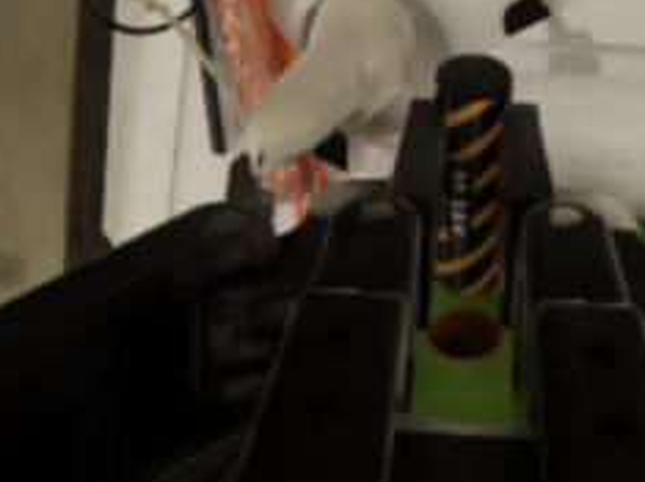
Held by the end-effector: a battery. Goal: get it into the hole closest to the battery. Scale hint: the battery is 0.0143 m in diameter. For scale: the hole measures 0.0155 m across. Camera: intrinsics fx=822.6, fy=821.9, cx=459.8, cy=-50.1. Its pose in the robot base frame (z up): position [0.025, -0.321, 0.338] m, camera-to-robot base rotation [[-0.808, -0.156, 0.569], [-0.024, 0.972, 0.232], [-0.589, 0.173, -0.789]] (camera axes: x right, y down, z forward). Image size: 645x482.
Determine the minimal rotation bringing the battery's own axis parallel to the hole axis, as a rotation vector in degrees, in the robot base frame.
[10, 0, 7]

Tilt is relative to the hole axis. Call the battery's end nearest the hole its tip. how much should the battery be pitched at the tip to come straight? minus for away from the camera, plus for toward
+12.8°

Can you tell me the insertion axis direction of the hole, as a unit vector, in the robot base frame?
[0.00, 1.00, 0.00]

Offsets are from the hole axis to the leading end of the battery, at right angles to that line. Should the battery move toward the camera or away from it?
away

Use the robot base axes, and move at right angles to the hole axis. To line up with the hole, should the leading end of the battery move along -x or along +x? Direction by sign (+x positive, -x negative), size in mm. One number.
2.5

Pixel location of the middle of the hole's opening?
(464, 333)

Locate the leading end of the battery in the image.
(467, 273)

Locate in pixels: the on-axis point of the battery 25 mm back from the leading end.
(470, 180)

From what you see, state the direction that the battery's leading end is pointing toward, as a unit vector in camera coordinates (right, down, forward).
[-0.02, 0.90, 0.44]

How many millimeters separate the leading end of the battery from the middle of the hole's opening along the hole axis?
17.9 mm

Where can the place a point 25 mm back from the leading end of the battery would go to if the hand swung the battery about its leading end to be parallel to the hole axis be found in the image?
(470, 163)

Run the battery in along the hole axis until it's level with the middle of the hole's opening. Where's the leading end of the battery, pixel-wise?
(464, 347)

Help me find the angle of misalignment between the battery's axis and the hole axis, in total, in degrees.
12.8
